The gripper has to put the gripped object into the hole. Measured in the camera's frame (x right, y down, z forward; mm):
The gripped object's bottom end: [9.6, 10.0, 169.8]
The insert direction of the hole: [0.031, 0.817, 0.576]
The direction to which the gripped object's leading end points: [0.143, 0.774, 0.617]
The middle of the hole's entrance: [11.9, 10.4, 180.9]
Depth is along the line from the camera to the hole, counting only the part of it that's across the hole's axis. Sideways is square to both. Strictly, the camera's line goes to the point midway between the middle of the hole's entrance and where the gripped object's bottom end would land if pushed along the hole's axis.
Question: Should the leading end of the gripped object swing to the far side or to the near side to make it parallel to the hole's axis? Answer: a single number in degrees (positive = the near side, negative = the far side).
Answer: 4
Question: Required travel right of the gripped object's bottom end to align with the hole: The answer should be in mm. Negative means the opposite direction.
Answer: 1.6
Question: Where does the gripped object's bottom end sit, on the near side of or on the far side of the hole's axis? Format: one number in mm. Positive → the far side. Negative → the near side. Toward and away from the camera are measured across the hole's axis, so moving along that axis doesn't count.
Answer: -9.0
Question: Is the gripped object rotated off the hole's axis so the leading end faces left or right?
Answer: Right
